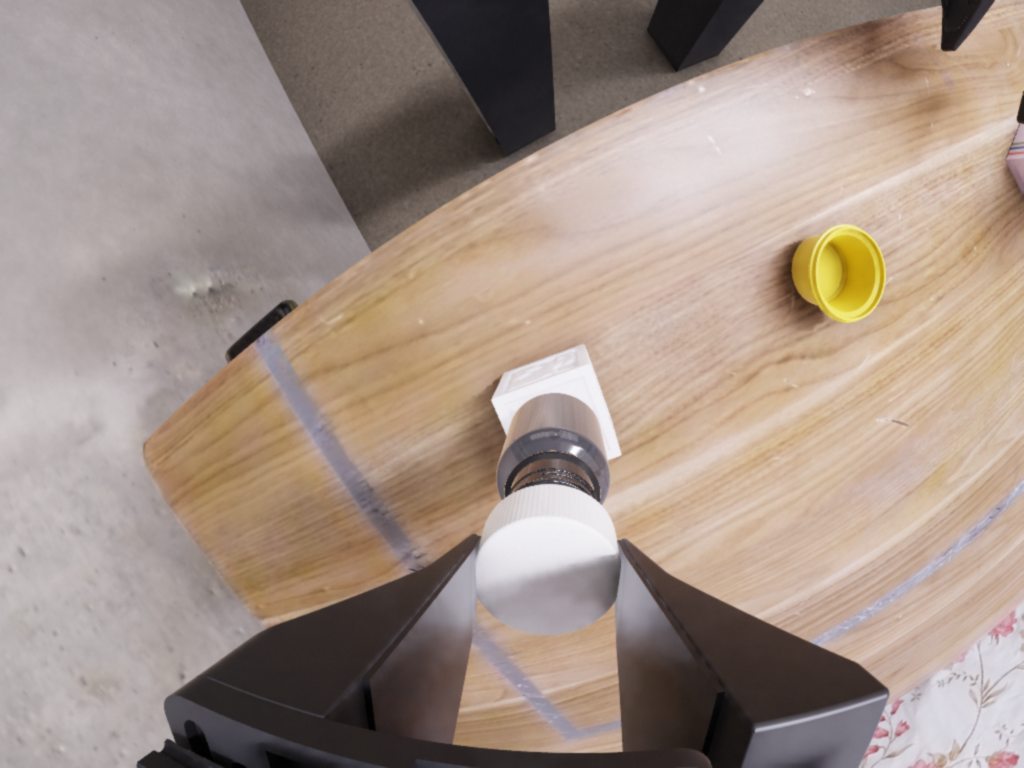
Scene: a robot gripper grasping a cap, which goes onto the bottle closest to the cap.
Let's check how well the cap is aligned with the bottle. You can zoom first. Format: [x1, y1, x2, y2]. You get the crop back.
[440, 370, 730, 660]
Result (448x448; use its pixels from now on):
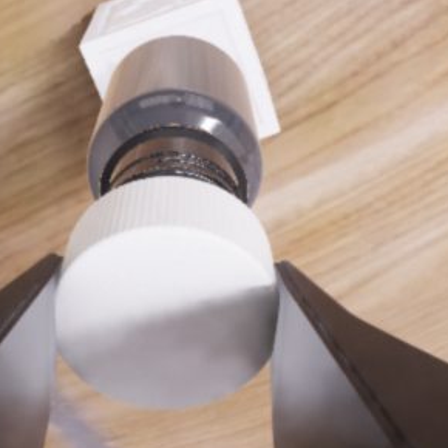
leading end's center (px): [168, 268]
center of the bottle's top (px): [171, 233]
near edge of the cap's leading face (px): [173, 175]
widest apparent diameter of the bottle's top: 147 px
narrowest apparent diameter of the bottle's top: 122 px
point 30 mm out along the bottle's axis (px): [166, 318]
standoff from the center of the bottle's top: 2.9 cm
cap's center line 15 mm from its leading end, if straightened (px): [165, 321]
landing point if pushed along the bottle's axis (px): [172, 188]
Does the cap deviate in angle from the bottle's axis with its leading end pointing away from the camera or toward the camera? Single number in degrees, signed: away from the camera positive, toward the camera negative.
4
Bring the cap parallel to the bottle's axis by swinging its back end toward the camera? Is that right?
no
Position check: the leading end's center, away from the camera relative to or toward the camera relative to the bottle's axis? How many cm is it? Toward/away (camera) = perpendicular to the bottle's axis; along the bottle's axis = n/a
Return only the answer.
toward, 1.2 cm
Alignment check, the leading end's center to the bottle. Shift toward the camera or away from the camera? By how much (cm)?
away, 1.2 cm
